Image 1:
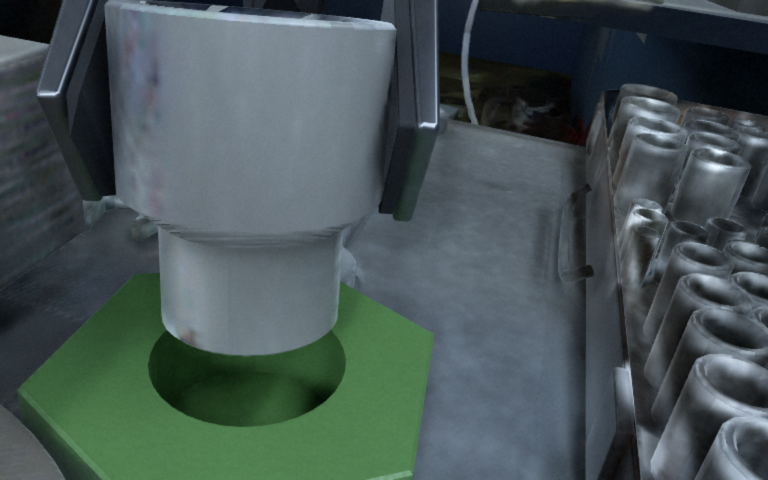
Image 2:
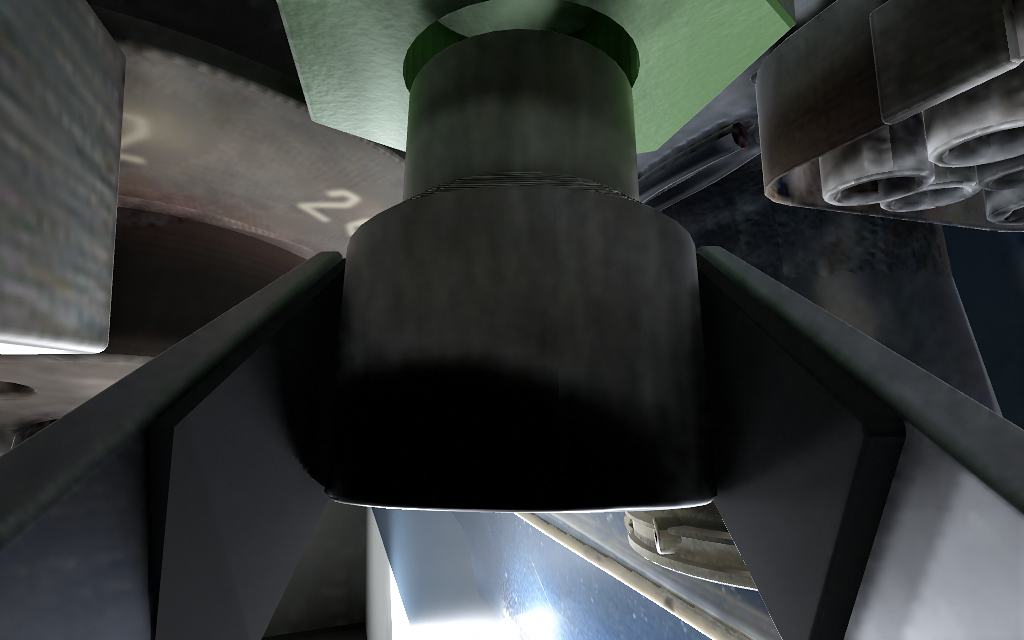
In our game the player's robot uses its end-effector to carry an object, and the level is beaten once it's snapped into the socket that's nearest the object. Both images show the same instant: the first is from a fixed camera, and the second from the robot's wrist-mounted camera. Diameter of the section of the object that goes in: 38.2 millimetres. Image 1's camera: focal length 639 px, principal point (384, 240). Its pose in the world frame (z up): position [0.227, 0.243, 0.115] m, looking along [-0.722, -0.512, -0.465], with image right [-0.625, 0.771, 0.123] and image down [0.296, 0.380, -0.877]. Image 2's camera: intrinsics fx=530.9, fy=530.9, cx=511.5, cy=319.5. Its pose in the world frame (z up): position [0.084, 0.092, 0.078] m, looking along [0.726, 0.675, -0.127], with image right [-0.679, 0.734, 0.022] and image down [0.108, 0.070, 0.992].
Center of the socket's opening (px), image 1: (250, 356)
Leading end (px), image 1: (252, 313)
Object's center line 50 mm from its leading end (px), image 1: (255, 86)
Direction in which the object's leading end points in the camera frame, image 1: [-0.09, 0.93, 0.35]
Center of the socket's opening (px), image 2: (520, 81)
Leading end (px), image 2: (520, 111)
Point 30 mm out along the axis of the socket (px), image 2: (525, 238)
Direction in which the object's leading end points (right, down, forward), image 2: [0.01, -0.97, 0.26]
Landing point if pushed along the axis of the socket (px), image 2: (519, 66)
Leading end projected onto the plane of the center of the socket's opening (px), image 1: (251, 343)
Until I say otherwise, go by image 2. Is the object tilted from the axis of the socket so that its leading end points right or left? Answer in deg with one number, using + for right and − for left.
1
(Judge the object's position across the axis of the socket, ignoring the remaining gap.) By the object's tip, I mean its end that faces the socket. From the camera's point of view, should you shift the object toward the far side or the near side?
The far side
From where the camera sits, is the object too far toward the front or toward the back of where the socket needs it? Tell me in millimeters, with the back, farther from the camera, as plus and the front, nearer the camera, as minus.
-4.6 mm
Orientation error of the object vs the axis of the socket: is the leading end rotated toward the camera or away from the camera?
Away
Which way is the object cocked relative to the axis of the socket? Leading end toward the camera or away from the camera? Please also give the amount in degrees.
Away, 8°
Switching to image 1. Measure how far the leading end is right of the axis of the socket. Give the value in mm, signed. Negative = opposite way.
0.1
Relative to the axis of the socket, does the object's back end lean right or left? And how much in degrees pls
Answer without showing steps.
Left, 1°
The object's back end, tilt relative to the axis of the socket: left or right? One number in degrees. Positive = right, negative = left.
-1
